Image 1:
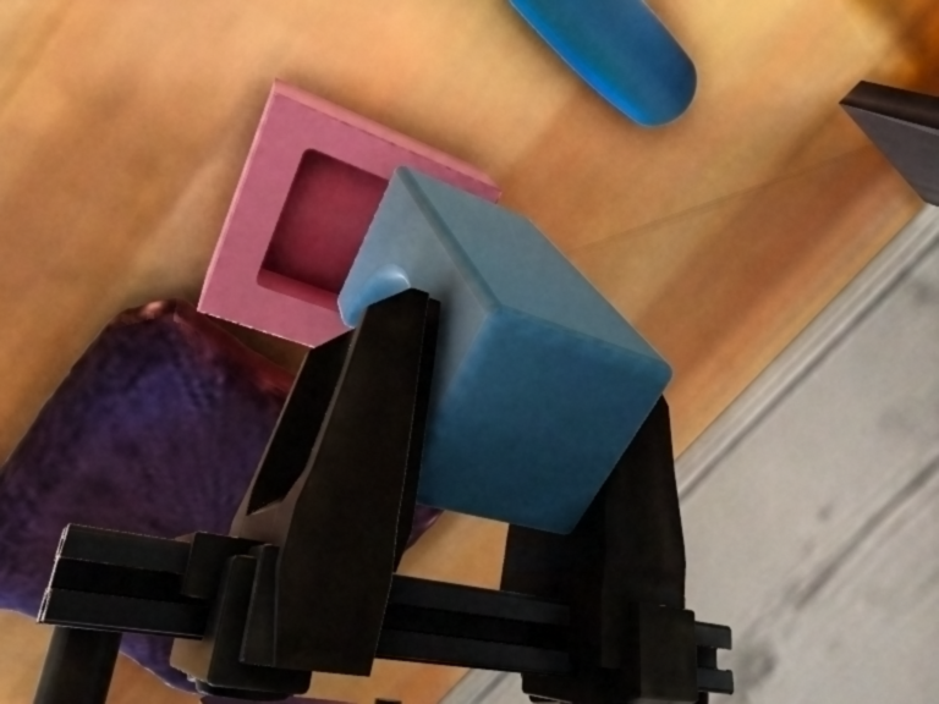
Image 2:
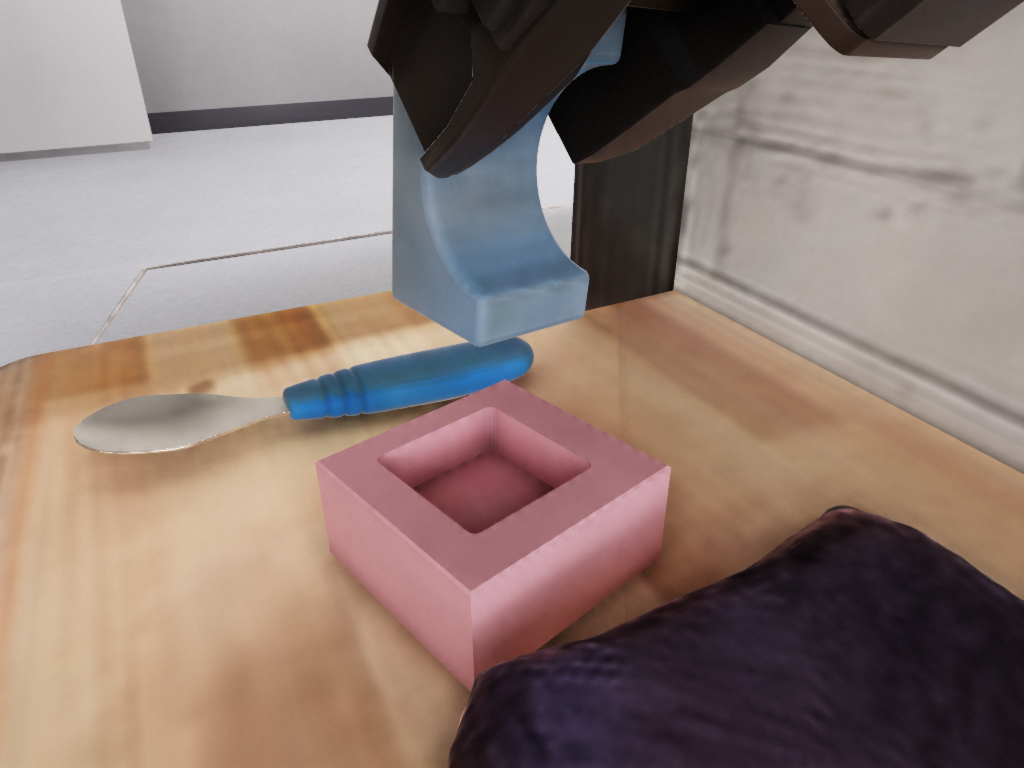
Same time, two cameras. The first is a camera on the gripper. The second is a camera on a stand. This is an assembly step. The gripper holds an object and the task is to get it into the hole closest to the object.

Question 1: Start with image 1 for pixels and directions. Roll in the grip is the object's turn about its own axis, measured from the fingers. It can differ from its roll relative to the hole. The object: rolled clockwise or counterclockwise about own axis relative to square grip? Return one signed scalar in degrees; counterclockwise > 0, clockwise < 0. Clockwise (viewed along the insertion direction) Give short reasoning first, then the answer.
Across its leading end, its midline runs from (401, 323) to (466, 190)
Square in the fingers, that would run from (401, 323) to (466, 190)
So it's rolled about 0°
Answer: 0
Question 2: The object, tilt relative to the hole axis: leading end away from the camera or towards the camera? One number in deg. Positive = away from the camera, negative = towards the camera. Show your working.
If it were straight, the object would be seen about 21° from end-on
It's seen about 27° from end-on
Its rear end leans 27 - 21 = 6° away from the camera, so its leading end points towards the camera
Answer: -6
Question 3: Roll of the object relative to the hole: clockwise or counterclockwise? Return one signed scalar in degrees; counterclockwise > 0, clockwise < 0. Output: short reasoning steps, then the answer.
Across its leading end, its midline runs from (401, 323) to (466, 190)
Matched to the hole, that would run from (402, 323) to (465, 189)
So it's rolled about 1° clockwise
Answer: -1
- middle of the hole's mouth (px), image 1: (349, 243)
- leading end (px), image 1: (433, 259)
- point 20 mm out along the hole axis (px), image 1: (356, 273)
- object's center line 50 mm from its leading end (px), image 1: (512, 395)
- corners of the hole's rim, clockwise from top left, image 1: (305, 145), (443, 203), (387, 329), (253, 284)
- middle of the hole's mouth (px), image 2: (483, 462)
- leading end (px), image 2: (487, 309)
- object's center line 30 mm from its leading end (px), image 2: (498, 164)
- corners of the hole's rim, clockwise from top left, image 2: (373, 458), (490, 405), (594, 465), (473, 536)
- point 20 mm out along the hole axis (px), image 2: (480, 379)
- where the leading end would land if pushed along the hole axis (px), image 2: (490, 423)
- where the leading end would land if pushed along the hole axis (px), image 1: (411, 218)
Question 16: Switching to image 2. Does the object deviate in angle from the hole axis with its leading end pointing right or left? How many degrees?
left, 5°
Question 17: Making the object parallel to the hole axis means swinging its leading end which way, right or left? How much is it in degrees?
right, 5°
